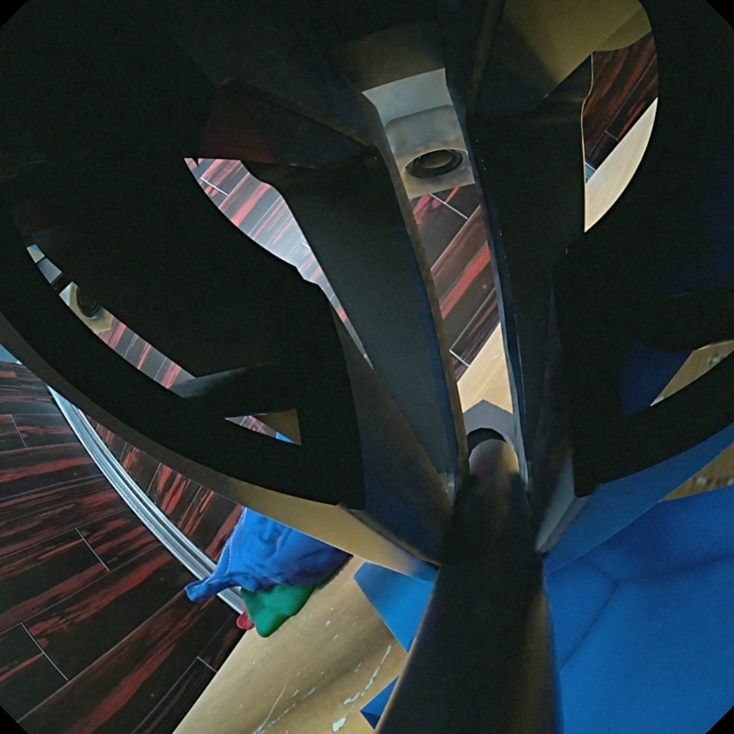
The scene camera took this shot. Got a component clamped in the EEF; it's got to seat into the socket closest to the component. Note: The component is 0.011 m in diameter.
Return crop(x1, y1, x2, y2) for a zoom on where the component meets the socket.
crop(420, 410, 560, 550)
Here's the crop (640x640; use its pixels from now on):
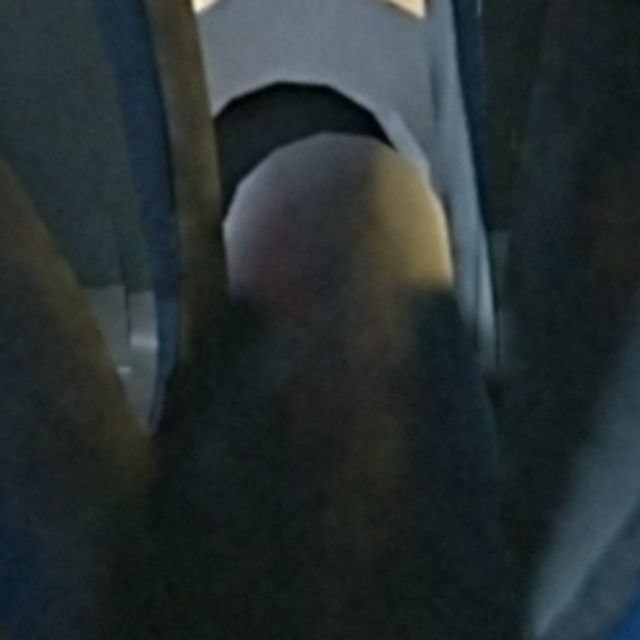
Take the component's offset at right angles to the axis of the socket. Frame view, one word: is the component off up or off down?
down
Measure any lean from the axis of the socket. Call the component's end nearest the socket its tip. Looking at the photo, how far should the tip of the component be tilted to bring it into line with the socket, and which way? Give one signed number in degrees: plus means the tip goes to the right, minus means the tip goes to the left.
-4°
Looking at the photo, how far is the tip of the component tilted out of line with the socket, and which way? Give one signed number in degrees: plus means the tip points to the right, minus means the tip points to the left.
4°
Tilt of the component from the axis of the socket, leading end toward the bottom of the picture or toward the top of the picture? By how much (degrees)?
Up, 11°
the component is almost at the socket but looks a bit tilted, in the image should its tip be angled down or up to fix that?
its tip should be angled down.
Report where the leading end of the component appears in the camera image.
[333, 236]
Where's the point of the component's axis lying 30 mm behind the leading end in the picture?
[333, 495]
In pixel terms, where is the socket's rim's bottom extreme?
[301, 345]
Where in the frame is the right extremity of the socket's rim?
[434, 204]
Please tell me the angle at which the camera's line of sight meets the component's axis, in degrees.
16°
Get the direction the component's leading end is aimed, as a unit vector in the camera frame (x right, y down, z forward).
[0.34, 0.00, 0.94]
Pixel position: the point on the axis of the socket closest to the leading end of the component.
[313, 223]
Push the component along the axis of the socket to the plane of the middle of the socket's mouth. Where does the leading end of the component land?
[319, 222]
